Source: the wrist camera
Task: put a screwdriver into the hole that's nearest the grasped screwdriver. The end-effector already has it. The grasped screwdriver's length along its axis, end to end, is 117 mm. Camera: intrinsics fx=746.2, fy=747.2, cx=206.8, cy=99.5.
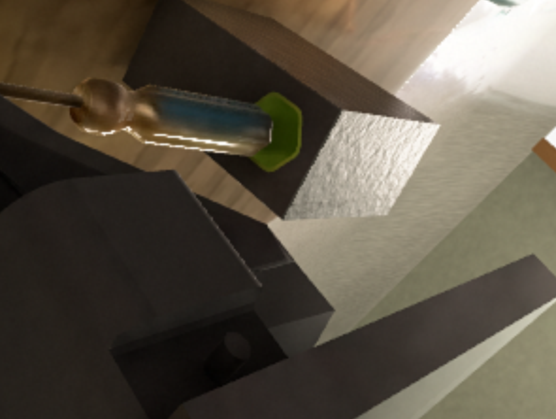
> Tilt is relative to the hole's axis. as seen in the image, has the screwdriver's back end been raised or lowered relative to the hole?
it's been raised.

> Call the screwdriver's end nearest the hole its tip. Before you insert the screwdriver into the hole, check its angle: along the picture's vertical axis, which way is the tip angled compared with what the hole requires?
Down

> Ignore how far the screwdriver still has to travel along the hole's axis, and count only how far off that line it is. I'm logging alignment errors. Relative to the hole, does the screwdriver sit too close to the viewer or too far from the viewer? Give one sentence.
It sits too far from the viewer.

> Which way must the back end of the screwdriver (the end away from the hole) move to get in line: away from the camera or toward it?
Toward it

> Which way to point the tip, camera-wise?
Away from the camera.

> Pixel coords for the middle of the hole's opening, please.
[271, 131]

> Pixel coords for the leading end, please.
[261, 131]

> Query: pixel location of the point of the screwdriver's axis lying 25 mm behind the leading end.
[189, 120]

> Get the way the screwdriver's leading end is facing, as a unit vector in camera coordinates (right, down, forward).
[0.75, 0.14, 0.64]

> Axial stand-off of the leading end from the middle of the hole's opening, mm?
2.2 mm

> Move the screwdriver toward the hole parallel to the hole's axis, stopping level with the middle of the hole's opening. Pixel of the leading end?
[266, 131]
